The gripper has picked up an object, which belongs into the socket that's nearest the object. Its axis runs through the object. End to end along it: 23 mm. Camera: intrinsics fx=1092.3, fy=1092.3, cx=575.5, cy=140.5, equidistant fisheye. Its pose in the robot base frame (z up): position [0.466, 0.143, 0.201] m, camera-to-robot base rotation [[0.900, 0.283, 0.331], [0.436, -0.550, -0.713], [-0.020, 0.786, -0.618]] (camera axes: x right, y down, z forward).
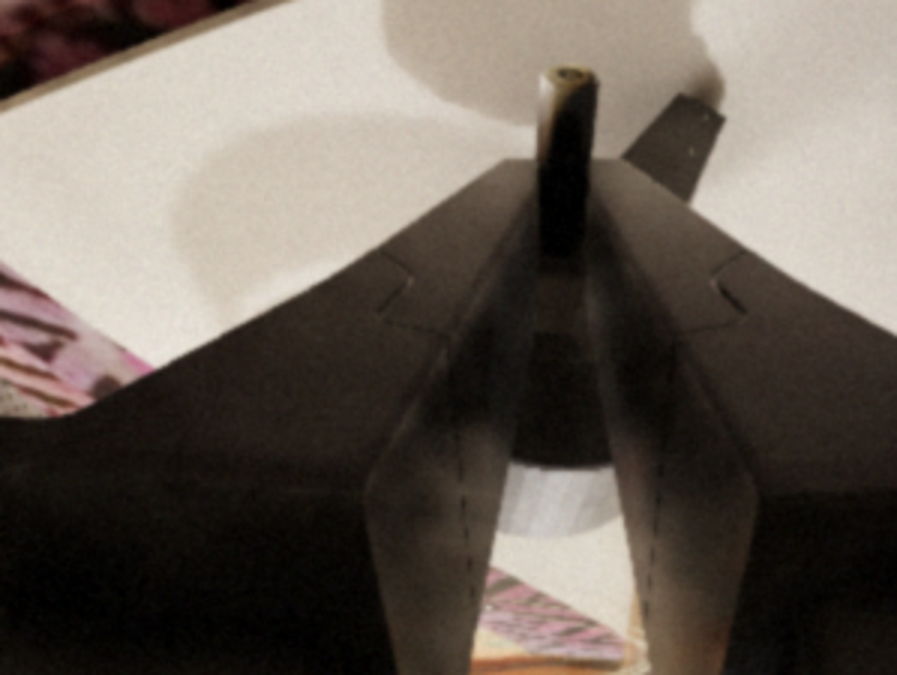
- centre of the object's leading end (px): (555, 245)
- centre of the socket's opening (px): (561, 316)
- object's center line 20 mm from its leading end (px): (568, 99)
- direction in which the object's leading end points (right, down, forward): [-0.08, 0.85, 0.51]
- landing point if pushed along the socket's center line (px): (549, 271)
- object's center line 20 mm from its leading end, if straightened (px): (579, 144)
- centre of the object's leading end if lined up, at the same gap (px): (568, 291)

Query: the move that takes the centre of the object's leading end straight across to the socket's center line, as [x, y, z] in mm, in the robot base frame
[1.5, 0.5, 6.2]

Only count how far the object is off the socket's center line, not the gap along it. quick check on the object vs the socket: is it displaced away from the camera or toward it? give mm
away from the camera, 5.8 mm

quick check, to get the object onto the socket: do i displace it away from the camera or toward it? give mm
toward the camera, 5.8 mm

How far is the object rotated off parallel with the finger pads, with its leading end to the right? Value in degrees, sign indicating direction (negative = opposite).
-4

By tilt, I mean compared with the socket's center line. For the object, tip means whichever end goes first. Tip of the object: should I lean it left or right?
Left.

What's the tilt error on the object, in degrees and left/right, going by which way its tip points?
7° right

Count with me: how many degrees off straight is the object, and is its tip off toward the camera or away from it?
20 degrees, toward the camera.

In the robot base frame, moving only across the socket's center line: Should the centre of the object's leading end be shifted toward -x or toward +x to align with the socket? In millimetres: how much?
+x, 1.5 mm

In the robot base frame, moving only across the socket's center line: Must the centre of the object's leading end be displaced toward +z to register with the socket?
yes

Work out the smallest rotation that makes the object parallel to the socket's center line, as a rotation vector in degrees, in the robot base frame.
[20, 6, -4]
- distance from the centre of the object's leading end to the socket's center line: 6.4 mm
